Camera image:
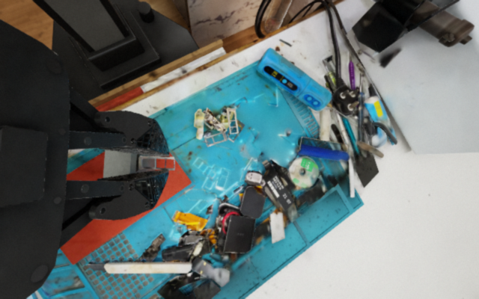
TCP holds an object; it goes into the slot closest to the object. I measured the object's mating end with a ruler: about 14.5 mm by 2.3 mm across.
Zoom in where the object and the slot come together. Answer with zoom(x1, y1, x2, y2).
zoom(100, 110, 200, 210)
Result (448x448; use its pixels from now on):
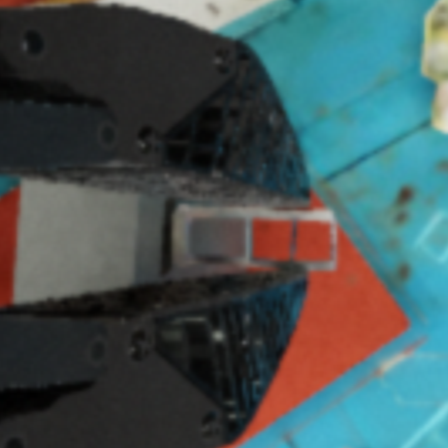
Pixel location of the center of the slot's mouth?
[168, 235]
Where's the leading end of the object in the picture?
[173, 234]
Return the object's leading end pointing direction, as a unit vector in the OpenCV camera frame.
[-1.00, -0.04, -0.07]
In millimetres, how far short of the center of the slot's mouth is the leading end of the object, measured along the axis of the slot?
2.1 mm
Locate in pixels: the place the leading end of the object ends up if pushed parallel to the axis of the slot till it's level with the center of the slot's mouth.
[164, 234]
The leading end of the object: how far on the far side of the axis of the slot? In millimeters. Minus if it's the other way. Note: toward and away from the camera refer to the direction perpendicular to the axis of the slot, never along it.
-2.3
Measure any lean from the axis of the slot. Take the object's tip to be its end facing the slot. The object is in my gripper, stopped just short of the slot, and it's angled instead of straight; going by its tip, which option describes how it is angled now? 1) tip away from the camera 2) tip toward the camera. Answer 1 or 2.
1
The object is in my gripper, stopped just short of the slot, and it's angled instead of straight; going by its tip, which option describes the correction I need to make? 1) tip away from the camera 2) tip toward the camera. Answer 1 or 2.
2
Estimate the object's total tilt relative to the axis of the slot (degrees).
5°
